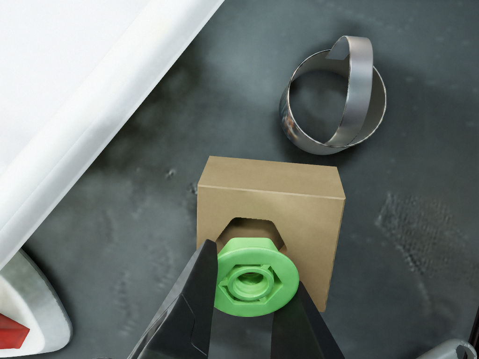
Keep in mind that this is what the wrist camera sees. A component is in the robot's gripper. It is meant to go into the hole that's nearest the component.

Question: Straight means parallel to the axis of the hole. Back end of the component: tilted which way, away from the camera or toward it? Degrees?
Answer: Away from the camera, 8°

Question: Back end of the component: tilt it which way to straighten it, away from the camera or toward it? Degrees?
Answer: Toward the camera, 8°

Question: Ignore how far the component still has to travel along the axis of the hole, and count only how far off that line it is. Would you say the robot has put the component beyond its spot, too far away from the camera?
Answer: Yes

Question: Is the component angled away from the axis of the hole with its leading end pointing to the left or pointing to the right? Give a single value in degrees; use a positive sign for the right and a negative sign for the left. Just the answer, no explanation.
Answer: -8

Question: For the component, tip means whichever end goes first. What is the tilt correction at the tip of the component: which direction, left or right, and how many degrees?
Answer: Right, 8°

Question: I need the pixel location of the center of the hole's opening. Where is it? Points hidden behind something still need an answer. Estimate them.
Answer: (250, 246)

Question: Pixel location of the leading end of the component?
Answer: (248, 261)

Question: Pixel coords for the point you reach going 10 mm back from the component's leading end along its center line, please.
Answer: (250, 281)

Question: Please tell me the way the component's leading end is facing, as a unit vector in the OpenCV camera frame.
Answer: [-0.05, -0.55, 0.83]

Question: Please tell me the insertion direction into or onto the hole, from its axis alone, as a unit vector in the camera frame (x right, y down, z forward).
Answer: [0.09, -0.42, 0.90]

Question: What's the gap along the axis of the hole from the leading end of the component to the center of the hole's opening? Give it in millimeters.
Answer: 7.2 mm

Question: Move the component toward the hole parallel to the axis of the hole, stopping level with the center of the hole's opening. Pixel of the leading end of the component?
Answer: (250, 250)

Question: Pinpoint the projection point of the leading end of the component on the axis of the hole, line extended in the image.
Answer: (249, 257)
